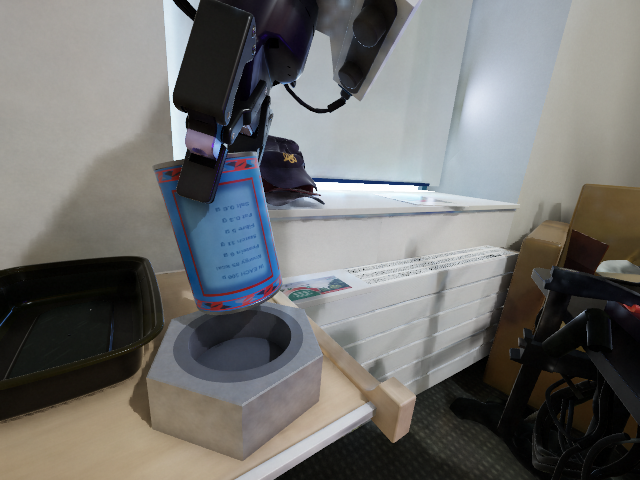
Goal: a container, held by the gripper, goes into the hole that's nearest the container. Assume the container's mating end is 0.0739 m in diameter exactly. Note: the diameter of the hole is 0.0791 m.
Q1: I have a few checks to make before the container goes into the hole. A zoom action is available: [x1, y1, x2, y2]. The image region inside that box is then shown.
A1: [110, 100, 410, 400]
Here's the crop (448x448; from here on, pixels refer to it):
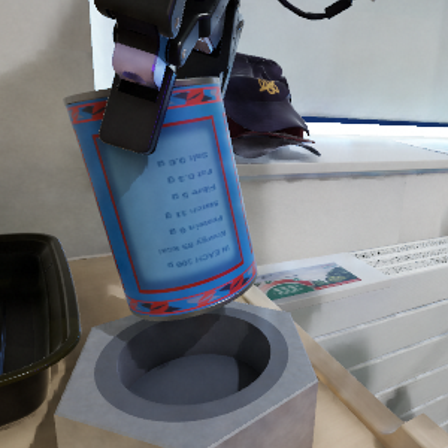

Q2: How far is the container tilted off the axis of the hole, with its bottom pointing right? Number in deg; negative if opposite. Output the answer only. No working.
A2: +12.4

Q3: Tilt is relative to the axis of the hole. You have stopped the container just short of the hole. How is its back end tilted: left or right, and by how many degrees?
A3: Left, 12.4°

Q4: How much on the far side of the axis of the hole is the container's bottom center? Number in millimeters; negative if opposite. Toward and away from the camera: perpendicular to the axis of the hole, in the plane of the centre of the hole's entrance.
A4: +28

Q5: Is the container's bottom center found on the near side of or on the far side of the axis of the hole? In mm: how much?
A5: far side, 28 mm
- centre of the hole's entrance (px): (197, 351)
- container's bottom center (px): (195, 286)
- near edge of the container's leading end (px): (195, 316)
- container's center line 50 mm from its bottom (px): (175, 205)
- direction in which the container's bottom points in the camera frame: [0.15, 0.95, 0.28]
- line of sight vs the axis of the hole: 55.3 degrees
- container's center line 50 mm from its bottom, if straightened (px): (195, 204)
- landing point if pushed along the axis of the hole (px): (196, 323)
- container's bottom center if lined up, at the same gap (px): (197, 310)
